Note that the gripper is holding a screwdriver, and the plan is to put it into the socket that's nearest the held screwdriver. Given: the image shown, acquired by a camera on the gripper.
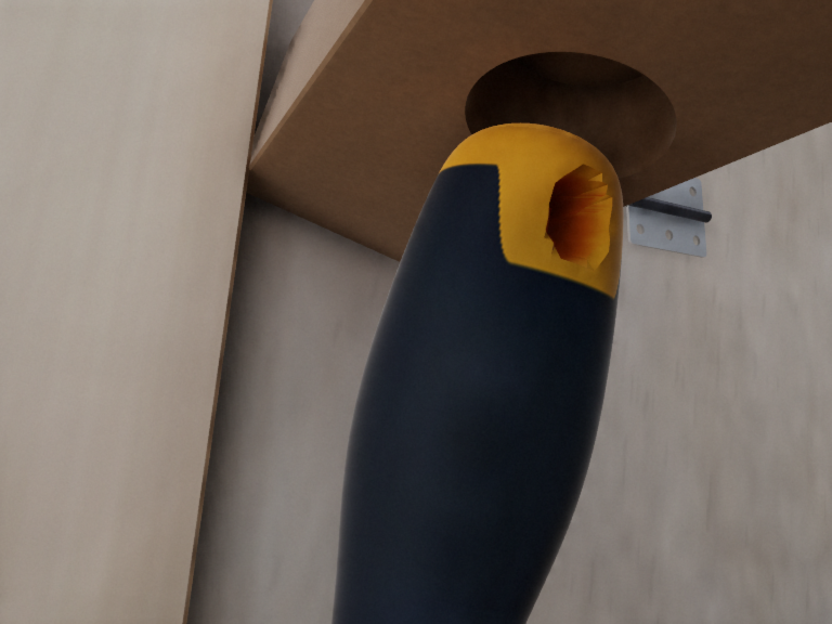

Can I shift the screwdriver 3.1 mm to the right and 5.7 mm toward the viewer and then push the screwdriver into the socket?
No. That move goes the wrong way. Tilt the screwdriver's rear end 13.6° toward the viewer, pivoting on its leading end. Shift the screwdriver 3.1 mm to the right and 5.7 mm away from the viewer. Then guide it straight in.
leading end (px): [542, 137]
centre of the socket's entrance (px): [565, 126]
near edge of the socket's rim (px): [583, 52]
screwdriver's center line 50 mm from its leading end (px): [462, 461]
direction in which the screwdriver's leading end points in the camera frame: [0.25, -0.97, 0.07]
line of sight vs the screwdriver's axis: 68.9°
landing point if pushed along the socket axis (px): [550, 101]
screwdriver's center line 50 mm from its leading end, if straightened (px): [469, 464]
